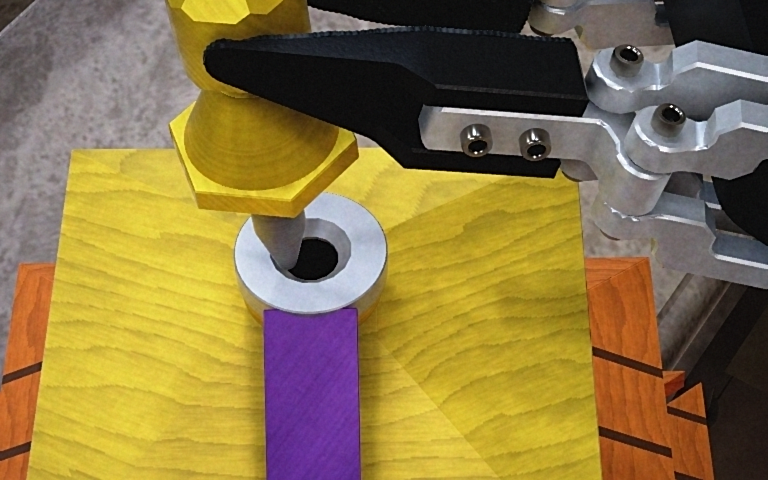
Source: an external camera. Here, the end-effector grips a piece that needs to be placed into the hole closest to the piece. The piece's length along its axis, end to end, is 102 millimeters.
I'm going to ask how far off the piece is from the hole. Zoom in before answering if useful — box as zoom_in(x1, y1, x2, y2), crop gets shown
zoom_in(170, 160, 360, 350)
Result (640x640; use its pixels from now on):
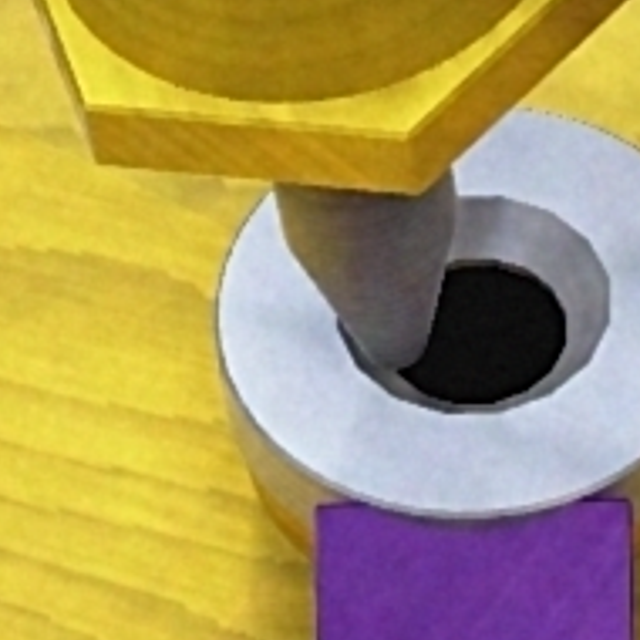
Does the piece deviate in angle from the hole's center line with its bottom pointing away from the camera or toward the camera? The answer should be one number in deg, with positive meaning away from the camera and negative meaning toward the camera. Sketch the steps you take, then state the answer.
Bottom at [395, 344]
20 mm back along its center line: [351, 121]
If it were straight, that would be at [376, 125]
The difference has a component of 5.5 px away from the camera
At about 14.16 px/mm, that's 5.5 / 14.16 = 0.4 mm
Its top leans asin(0.4 / 20) = 1° that way, so its bottom points toward the camera
Final answer: -1
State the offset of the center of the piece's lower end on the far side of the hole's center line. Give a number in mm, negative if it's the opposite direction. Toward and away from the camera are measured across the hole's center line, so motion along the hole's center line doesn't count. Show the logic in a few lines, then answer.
Bottom at [395, 344], hole at [473, 303]
Gap along the axis ≈ 0.7 mm
Pushed straight in, it lands at [396, 351]
Its miss has a component of 41.6 px toward the camera
Scale that way ≈ 13.83 px/mm
Offset = 41.6 / 13.83 = 3.0 mm
Final answer: -3.0
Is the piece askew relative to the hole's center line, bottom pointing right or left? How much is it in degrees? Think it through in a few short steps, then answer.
Bottom at [395, 344]
20 mm back along its center line: [351, 121]
If it were straight, that would be at [376, 125]
The difference has a component of 24.6 px left
At about 18.29 px/mm, that's 24.6 / 18.29 = 1.3 mm
Its top leans asin(1.3 / 20) = 4° that way, so its bottom points right
Final answer: Right, 4 deg
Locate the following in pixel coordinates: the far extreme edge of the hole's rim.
[465, 204]
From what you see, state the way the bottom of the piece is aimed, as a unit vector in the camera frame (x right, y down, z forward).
[0.08, 0.62, 0.78]
